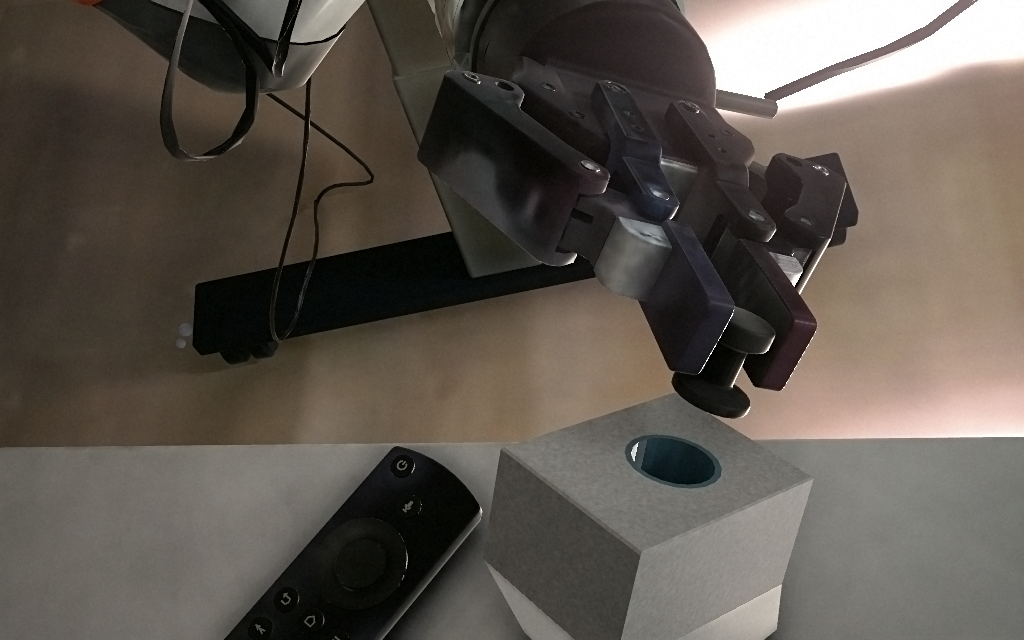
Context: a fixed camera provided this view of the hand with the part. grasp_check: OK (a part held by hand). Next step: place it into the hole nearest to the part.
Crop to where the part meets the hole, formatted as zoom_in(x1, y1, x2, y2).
zoom_in(540, 290, 840, 590)
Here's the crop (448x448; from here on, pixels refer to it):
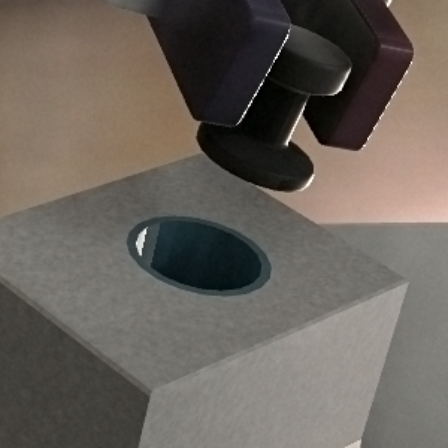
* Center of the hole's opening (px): [198, 254]
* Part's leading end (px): [251, 161]
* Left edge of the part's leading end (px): [194, 136]
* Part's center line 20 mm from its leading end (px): [301, 54]
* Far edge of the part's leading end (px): [254, 140]
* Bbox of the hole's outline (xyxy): [136, 221, 261, 290]
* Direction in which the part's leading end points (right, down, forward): [-0.33, 0.87, 0.36]
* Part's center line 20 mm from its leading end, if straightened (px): [278, 51]
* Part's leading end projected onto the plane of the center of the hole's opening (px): [230, 243]
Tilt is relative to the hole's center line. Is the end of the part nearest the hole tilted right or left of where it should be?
left
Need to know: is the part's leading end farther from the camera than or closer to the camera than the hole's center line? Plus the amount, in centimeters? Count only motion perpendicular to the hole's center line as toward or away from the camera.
Farther, 0.64 cm
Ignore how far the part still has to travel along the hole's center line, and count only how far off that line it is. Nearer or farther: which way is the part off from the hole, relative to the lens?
Farther
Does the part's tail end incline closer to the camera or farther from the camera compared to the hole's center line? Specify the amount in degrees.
Farther, 6°
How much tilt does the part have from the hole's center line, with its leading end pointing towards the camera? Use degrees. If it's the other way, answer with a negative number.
6
